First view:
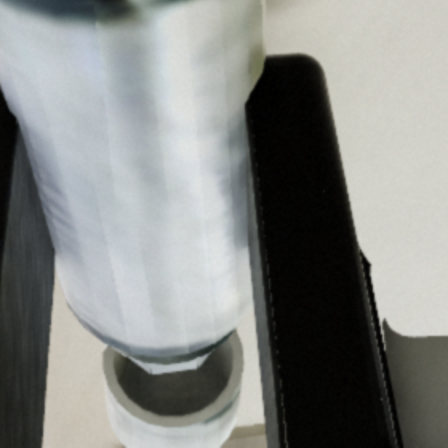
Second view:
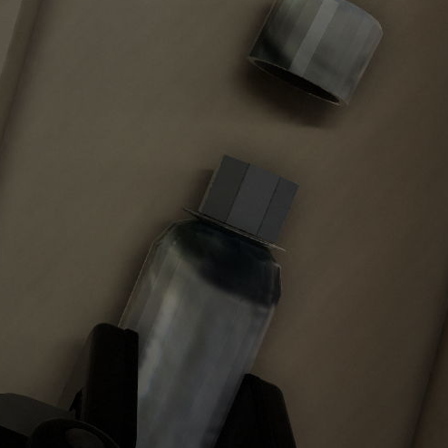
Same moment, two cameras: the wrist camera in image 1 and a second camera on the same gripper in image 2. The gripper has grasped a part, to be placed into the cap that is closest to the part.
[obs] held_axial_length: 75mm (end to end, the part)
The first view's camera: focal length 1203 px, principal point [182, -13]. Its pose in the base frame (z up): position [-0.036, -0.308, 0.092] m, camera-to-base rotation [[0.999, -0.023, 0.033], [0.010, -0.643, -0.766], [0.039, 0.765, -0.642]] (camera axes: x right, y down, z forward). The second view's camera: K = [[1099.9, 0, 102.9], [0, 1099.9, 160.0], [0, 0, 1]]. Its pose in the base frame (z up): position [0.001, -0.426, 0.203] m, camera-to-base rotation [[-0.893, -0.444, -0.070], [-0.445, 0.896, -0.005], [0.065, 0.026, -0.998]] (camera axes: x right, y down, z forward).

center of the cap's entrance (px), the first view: [173, 357]
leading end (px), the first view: [168, 318]
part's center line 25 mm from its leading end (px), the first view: [150, 206]
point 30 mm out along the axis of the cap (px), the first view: [173, 233]
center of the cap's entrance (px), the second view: [296, 81]
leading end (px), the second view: [259, 169]
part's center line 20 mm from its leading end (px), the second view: [211, 287]
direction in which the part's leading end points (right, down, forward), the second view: [0.38, -0.92, -0.01]
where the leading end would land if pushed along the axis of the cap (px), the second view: [303, 82]
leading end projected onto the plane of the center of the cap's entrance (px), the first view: [168, 375]

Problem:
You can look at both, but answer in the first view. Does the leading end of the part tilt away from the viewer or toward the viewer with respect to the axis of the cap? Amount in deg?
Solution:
away, 1 deg

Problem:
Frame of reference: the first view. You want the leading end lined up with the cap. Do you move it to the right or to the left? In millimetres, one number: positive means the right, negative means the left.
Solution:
0.5

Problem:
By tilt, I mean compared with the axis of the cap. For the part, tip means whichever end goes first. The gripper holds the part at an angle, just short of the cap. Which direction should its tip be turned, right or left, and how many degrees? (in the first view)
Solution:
Left, 4 degrees

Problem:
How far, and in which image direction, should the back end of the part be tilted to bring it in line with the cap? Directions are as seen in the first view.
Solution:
4° to the right

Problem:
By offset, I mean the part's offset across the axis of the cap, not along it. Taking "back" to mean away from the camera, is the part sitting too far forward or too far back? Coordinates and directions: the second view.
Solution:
too far forward

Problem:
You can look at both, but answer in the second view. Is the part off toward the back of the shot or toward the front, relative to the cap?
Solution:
Toward the front
